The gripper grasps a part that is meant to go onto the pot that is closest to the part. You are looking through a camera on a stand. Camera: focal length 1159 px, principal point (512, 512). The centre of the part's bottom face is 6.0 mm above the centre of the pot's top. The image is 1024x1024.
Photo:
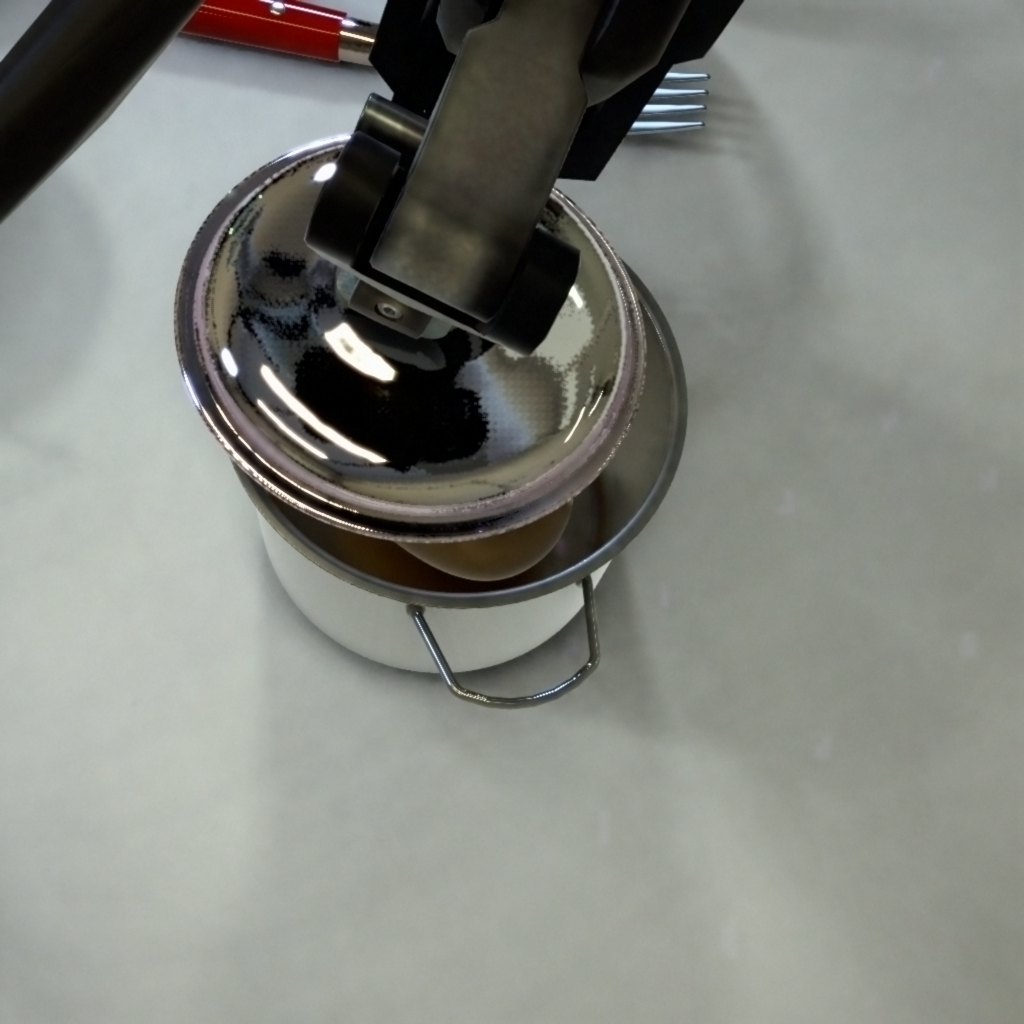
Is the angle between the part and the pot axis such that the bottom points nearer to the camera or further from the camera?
nearer

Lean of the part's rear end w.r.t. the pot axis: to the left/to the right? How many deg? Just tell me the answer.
right, 5 degrees

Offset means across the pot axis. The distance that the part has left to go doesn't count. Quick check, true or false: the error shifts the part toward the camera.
False

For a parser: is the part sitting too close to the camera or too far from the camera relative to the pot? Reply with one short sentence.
It is too far from the camera.
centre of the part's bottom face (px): (419, 323)
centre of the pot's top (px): (457, 382)
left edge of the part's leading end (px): (177, 282)
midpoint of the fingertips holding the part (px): (410, 267)
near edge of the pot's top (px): (434, 608)
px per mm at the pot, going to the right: 4.9
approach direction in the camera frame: [-0.11, 0.37, 0.92]
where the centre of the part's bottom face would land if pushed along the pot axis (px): (417, 338)
